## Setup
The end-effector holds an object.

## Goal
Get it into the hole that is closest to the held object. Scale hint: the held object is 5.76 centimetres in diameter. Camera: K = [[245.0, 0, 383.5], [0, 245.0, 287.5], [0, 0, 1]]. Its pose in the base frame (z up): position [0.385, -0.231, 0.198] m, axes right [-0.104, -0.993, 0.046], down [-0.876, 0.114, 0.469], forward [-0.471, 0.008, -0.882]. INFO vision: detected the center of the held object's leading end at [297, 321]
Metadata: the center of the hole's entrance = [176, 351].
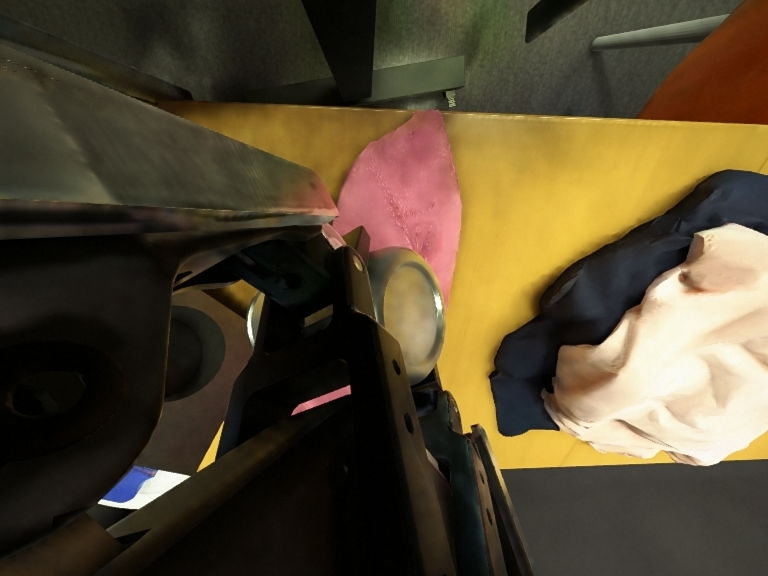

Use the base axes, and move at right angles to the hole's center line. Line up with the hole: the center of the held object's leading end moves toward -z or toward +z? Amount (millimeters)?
+z, 21.0 mm

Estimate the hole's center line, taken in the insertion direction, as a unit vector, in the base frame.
[-0.35, 0.87, -0.34]

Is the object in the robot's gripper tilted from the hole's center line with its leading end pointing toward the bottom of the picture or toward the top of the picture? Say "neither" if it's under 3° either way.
Up

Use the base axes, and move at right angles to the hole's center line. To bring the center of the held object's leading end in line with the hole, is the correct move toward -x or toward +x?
+x

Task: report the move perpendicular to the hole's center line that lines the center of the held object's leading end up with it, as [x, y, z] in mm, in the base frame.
[12.3, 13.2, 21.0]

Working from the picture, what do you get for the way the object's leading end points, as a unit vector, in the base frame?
[-0.33, 0.77, -0.54]

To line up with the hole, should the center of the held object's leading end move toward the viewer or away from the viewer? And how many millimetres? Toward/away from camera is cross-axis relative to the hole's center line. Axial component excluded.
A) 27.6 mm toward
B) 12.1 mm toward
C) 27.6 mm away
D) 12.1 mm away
A

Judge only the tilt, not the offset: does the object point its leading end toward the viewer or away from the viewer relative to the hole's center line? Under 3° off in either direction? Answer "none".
Away
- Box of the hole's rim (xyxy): [107, 305, 225, 402]
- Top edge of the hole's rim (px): [164, 306]
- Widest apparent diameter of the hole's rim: 121 px
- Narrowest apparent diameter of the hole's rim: 94 px
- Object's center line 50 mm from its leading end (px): [355, 317]
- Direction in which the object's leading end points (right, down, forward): [-0.76, 0.12, 0.64]
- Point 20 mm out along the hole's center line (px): [190, 347]
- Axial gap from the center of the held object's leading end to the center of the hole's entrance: 86.1 mm
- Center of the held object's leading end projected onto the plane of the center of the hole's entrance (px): [220, 342]
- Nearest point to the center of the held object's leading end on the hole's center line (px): [253, 328]
